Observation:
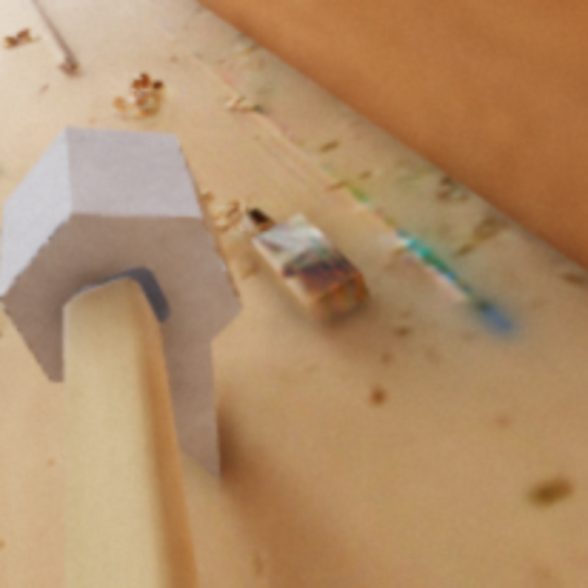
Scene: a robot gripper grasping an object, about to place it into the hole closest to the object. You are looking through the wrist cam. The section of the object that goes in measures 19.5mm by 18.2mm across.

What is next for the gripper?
Swing the object's rear end 5 degrees away from the camera, pivoting on its leading end. Move the object 3.0 mm right and 2.6 mm away from the camera. Then guide it straight in.
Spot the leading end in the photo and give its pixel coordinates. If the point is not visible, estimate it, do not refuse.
[111, 309]
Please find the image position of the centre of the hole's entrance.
[123, 305]
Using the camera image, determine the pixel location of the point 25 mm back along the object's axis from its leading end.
[117, 385]
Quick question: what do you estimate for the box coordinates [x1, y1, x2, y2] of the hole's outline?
[69, 262, 175, 346]
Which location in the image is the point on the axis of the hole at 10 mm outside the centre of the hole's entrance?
[127, 334]
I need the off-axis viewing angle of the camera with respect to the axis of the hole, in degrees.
42
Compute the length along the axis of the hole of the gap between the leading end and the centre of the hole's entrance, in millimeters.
3.8
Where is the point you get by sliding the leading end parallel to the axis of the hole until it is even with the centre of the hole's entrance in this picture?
[109, 298]
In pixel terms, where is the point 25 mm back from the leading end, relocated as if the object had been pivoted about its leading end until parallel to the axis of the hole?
[121, 391]
